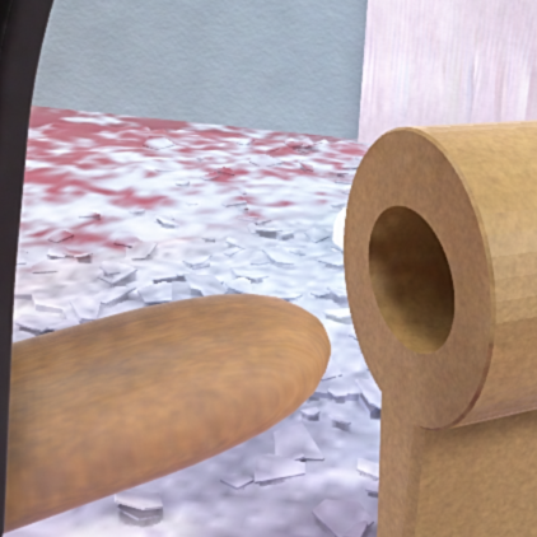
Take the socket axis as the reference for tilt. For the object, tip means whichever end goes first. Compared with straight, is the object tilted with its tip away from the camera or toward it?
It's tilted with its tip toward the camera.
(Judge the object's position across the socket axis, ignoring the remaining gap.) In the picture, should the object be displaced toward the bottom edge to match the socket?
No
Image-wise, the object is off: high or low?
Low
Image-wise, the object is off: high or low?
Low
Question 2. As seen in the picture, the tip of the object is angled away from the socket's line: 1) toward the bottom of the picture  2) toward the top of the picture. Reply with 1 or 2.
2
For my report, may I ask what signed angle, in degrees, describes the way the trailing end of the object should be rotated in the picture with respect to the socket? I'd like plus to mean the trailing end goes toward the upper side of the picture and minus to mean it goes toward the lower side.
+8.1°
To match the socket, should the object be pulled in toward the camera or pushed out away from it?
Pushed out
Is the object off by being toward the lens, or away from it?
Toward the lens, 7 mm.
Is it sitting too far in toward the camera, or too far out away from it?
Too far in toward the camera
